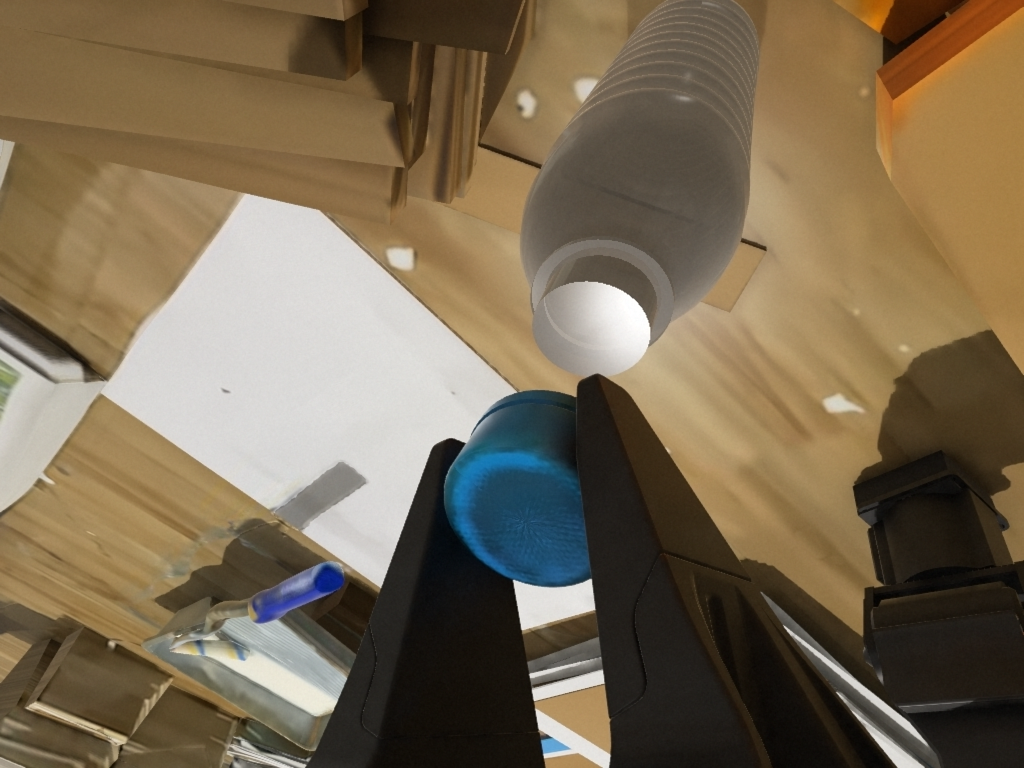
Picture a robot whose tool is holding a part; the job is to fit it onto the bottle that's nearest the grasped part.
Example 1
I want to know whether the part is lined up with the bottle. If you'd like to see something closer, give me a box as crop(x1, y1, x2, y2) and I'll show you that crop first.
crop(360, 240, 820, 700)
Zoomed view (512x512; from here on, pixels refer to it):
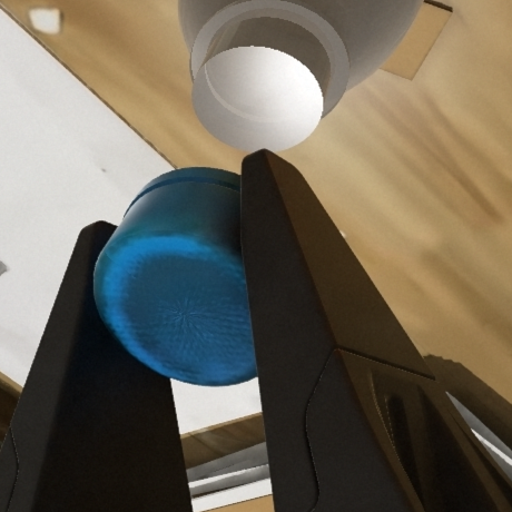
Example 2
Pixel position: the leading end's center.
(215, 249)
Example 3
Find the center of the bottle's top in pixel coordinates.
(255, 102)
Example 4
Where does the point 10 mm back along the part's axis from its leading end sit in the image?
(197, 288)
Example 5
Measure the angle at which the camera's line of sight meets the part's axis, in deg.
41
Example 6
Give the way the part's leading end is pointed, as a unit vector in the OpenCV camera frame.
[0.33, -0.49, 0.81]
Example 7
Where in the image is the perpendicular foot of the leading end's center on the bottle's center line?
(222, 233)
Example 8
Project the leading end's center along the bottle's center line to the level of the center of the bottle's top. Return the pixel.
(249, 119)
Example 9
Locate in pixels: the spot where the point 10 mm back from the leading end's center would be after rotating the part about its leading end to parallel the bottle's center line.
(203, 297)
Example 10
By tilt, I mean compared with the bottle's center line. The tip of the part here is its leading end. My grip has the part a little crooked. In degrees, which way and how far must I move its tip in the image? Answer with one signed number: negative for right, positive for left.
7°
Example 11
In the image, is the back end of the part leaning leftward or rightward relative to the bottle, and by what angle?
Leftward, 7°
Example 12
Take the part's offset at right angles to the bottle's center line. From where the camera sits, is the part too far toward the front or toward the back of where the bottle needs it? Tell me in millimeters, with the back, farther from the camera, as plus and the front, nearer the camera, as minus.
+4.4 mm
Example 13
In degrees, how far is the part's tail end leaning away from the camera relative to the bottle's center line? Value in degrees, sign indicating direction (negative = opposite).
-9
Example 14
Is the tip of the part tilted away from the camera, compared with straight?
Yes
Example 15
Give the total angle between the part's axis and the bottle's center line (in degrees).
11
